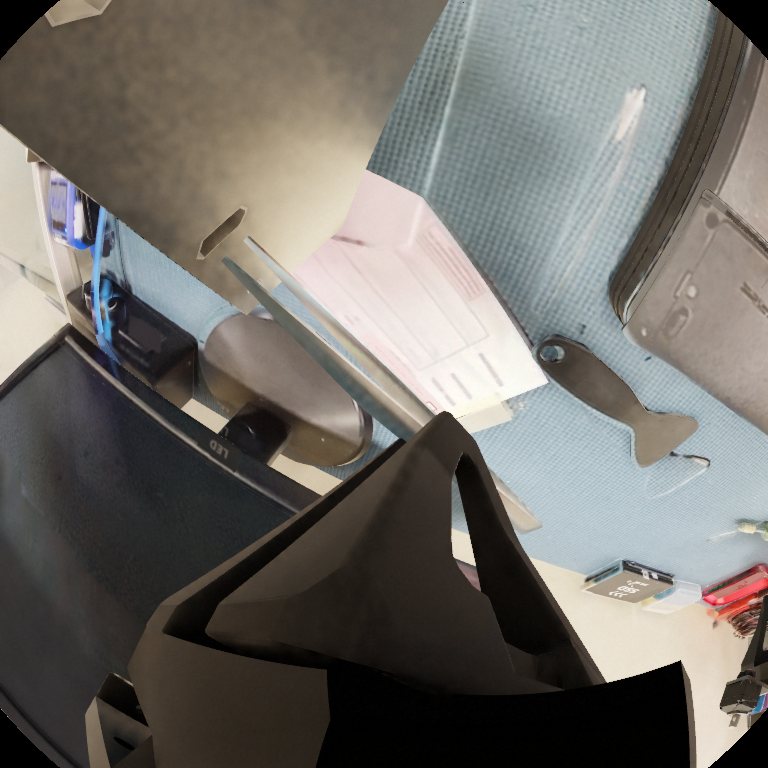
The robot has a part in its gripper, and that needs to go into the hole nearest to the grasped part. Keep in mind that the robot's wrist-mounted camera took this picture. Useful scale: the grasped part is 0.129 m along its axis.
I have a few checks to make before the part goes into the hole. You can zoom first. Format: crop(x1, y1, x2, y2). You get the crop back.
crop(160, 170, 330, 340)
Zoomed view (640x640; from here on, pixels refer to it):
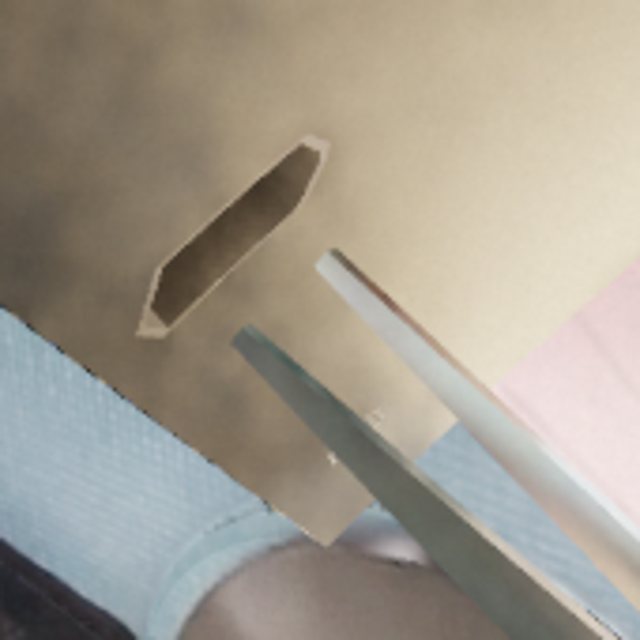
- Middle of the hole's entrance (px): (230, 237)
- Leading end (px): (279, 292)
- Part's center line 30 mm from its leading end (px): (609, 605)
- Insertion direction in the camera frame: [-0.68, -0.70, -0.23]
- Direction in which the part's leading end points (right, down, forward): [-0.69, -0.66, -0.29]
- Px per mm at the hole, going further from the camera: 5.7
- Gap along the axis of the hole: 0.53 cm
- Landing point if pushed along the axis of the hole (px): (229, 240)

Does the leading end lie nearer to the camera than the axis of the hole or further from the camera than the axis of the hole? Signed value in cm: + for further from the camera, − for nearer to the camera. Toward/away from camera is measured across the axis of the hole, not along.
0.03

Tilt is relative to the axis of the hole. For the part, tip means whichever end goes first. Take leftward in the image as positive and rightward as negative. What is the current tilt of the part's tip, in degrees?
2°

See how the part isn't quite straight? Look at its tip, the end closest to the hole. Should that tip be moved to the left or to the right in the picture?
Right

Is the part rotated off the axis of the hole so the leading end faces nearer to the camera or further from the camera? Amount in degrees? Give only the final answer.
Nearer, 3°
